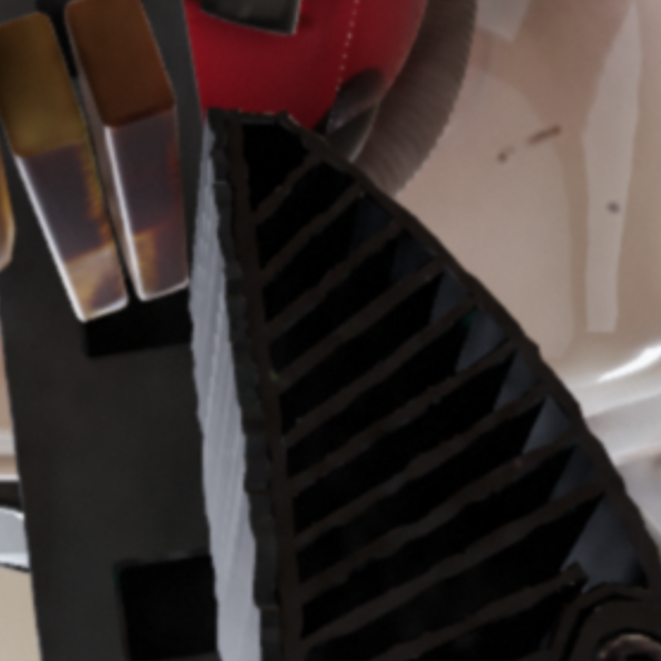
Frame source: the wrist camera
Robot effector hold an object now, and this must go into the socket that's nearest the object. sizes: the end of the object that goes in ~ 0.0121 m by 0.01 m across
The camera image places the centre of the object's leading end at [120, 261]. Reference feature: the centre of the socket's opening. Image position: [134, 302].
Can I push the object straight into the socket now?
No. Roll the object 10 degrees clockwise, as seen from its tail end. Then push it straight in.
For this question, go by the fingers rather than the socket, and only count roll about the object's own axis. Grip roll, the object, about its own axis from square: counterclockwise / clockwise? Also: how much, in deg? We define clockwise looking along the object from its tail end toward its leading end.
Counterclockwise, 18 degrees
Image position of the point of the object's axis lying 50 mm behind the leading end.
[81, 82]
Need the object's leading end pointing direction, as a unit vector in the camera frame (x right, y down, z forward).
[0.01, 0.25, 0.97]
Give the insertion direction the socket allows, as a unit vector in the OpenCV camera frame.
[0.03, 0.26, 0.96]
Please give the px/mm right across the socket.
8.7
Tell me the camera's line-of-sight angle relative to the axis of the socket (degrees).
15 degrees
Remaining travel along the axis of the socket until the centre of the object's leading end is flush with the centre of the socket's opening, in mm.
Unclear from nearly end-on: about 13 to 32 mm. A side view would help.
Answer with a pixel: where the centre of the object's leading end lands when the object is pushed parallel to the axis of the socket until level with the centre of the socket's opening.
[132, 303]
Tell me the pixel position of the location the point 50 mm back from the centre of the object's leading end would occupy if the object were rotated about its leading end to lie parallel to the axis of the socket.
[68, 74]
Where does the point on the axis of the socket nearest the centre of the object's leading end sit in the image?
[122, 260]
